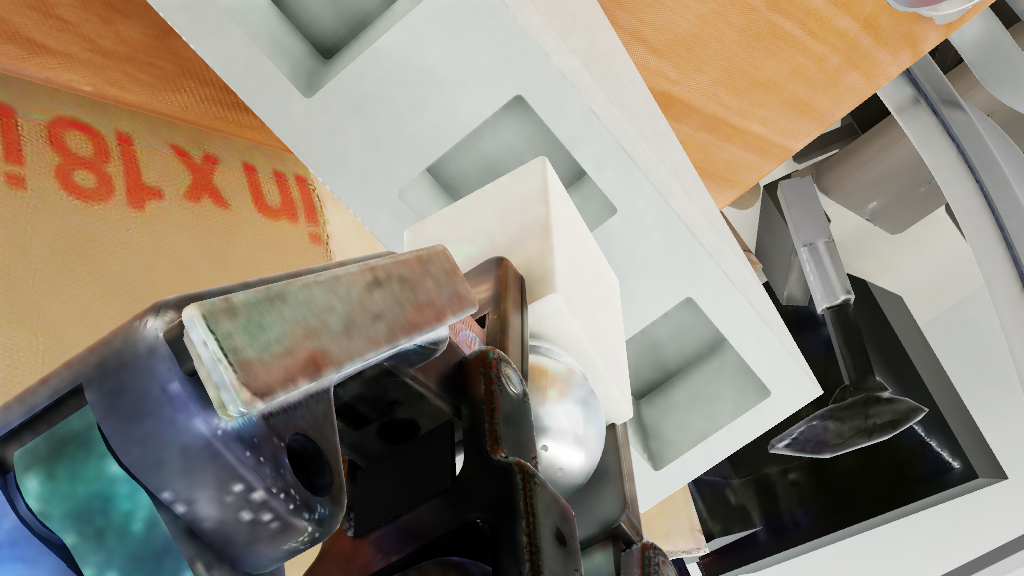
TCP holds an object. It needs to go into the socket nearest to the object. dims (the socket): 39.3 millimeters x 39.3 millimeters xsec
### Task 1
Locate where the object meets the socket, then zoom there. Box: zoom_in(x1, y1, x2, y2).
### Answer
zoom_in(320, 0, 810, 490)
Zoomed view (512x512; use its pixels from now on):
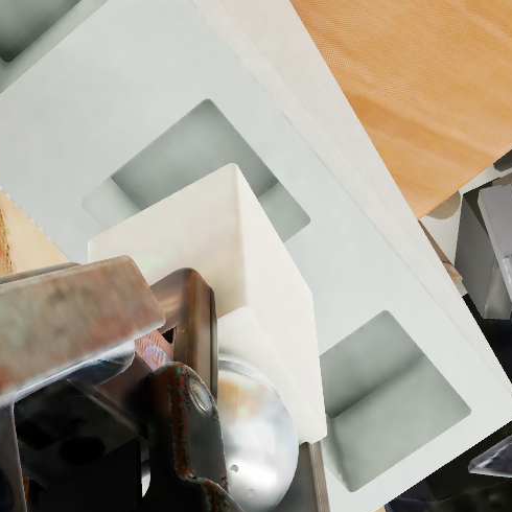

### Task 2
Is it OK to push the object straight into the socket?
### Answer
Not yet. Twist the object 10° counterclockwise, as seen from its back end. Then guide it straight in.

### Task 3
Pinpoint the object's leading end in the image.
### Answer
(201, 267)

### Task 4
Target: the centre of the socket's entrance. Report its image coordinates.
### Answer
(196, 211)

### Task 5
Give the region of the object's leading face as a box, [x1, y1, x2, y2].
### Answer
[86, 159, 313, 367]

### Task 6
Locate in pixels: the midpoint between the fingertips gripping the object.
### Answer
(207, 374)

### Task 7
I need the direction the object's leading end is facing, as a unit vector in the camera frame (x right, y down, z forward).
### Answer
[-0.03, -0.44, 0.90]

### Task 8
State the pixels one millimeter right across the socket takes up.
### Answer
4.3

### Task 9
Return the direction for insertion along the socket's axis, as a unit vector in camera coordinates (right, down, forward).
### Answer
[-0.03, -0.43, 0.90]

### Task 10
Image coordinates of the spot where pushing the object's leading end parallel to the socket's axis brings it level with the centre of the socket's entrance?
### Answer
(196, 210)

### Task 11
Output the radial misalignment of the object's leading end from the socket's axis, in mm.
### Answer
0.3 mm
